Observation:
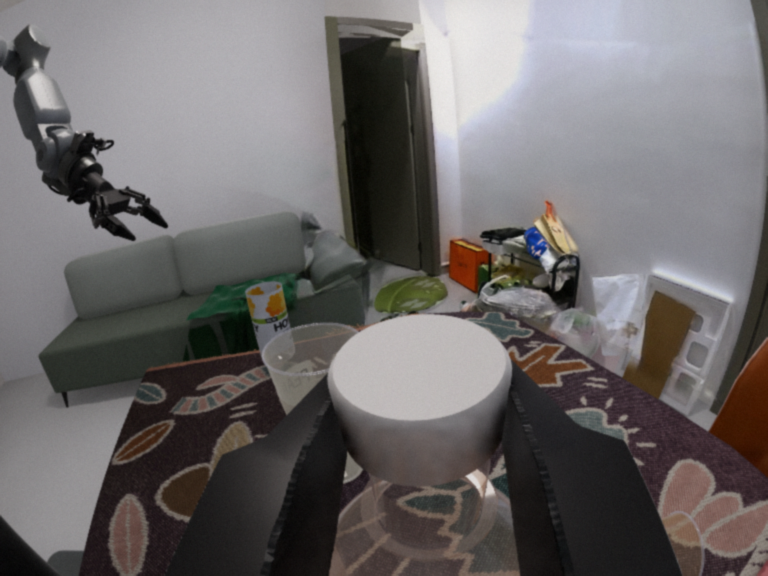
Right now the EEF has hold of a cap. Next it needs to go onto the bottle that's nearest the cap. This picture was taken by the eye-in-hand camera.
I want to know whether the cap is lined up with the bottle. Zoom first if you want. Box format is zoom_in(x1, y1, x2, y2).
zoom_in(230, 246, 560, 576)
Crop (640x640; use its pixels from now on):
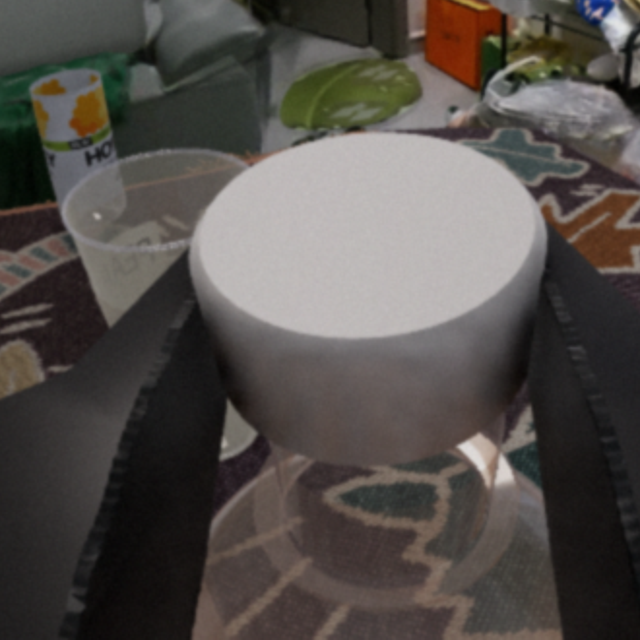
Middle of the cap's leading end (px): (374, 335)
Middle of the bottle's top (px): (387, 489)
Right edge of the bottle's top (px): (520, 480)
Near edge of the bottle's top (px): (387, 605)
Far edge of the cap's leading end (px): (372, 238)
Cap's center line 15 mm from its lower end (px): (365, 220)
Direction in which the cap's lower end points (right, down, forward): [0.11, 0.90, 0.42]
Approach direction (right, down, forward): [0.08, 0.93, 0.35]

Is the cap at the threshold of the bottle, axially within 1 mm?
No
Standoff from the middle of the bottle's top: 0.034 m
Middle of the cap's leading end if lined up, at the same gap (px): (386, 310)
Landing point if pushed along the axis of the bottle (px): (377, 512)

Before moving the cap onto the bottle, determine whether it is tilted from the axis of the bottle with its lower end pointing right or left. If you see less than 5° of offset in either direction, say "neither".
neither

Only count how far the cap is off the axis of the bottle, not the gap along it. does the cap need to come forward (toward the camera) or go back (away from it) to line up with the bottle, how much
back, 4 mm

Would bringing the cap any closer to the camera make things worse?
Yes

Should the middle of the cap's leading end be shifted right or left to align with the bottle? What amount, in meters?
Right, 0.001 m

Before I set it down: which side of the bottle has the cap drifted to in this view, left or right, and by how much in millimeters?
Left, 1 millimeter

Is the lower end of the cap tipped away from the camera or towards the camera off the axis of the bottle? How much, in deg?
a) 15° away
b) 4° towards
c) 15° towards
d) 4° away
d
